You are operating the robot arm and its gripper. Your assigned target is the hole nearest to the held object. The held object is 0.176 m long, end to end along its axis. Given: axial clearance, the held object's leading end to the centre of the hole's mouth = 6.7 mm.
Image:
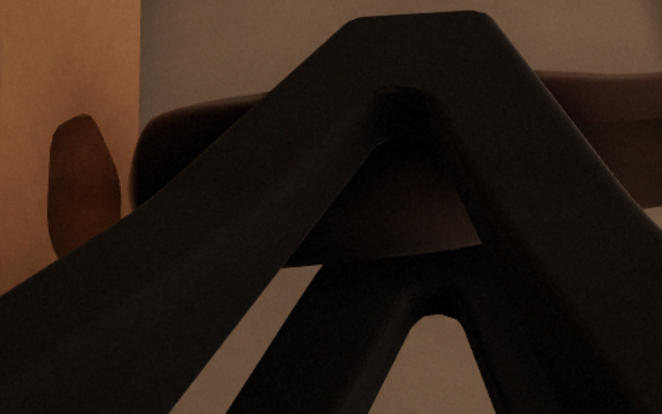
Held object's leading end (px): (137, 196)
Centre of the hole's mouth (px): (87, 205)
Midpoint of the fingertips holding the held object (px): (432, 109)
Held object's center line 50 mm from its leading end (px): (628, 140)
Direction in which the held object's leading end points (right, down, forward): [-0.97, 0.12, 0.20]
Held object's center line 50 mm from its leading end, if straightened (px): (630, 151)
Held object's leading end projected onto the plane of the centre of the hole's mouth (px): (78, 201)
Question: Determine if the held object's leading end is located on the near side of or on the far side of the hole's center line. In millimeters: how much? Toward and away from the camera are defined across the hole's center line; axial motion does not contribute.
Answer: Near side, 2 mm
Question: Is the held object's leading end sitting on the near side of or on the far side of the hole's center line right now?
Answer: Near side
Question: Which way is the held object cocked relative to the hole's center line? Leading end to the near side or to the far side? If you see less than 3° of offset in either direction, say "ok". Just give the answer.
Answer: ok
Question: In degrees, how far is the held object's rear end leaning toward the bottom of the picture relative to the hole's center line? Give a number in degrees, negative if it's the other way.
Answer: -1
